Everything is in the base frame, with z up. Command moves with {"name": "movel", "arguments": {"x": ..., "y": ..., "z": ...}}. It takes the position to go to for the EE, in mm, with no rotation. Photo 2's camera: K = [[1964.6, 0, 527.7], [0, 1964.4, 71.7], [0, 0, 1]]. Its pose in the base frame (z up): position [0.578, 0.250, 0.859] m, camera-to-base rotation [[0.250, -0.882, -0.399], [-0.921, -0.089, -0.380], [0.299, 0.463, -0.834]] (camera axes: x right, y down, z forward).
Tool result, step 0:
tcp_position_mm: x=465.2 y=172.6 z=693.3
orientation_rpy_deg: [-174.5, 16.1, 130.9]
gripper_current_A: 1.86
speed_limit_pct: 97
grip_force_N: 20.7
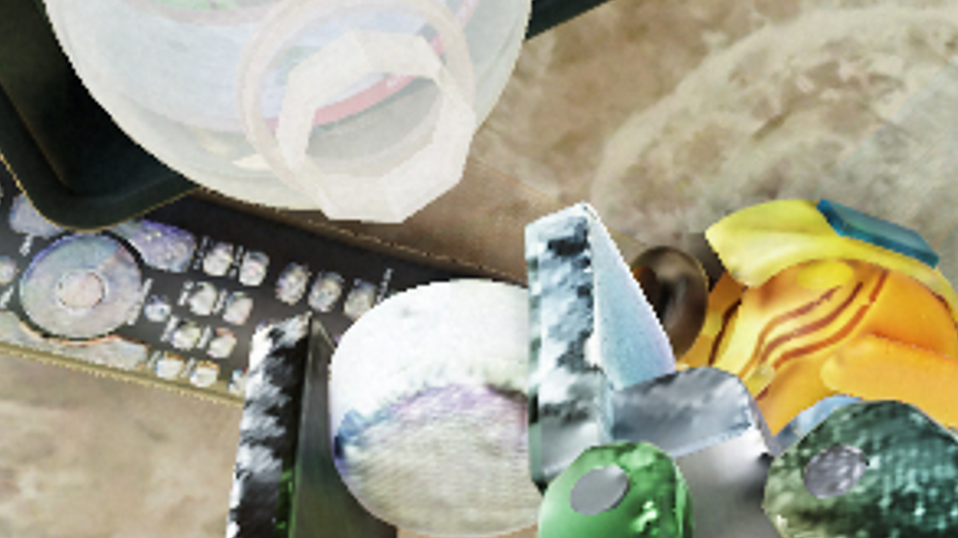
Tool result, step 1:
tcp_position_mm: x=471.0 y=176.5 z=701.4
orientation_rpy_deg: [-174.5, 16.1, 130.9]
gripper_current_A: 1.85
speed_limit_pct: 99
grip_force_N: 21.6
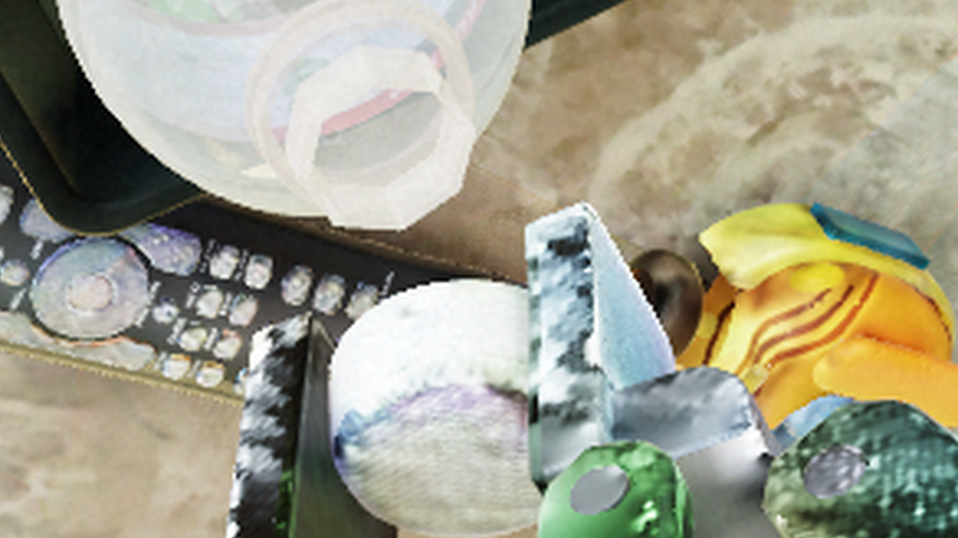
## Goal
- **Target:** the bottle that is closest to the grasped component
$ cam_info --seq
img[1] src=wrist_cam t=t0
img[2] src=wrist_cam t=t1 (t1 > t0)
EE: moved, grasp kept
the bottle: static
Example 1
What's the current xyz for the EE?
x=471.0 y=176.5 z=701.4
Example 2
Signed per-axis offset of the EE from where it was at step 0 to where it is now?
x=5.8 y=3.9 z=8.1
